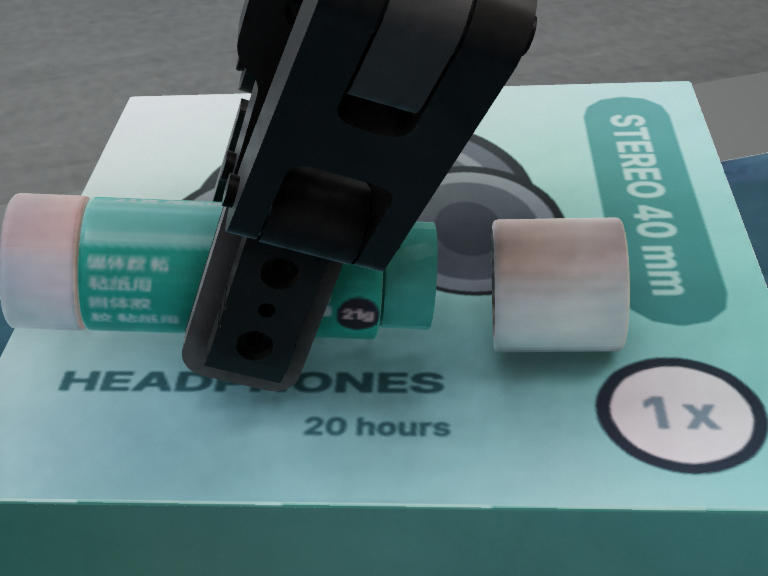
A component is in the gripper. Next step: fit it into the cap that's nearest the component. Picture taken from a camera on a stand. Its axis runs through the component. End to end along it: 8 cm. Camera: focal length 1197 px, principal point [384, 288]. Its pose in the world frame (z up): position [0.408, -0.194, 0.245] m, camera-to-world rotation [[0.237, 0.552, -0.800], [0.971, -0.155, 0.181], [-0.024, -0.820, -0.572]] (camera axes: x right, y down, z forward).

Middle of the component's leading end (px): [431, 275]
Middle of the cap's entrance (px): [493, 285]
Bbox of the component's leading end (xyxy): [425, 222, 438, 329]
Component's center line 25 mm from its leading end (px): [302, 271]
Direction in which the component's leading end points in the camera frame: [1.00, 0.04, 0.07]
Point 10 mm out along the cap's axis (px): [441, 286]
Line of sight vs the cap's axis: 89 degrees
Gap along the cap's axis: 0.0120 m
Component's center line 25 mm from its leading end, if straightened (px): [303, 277]
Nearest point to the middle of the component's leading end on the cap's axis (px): [431, 286]
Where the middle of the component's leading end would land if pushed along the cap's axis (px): [493, 275]

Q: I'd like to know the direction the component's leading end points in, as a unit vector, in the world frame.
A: [0.20, 0.98, -0.10]

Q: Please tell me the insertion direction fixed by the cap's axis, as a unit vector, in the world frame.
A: [0.28, 0.96, 0.02]

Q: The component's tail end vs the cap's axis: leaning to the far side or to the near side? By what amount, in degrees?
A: 8 degrees to the near side

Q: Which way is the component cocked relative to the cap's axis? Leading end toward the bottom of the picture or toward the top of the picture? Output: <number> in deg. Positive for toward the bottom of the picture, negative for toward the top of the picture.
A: 3
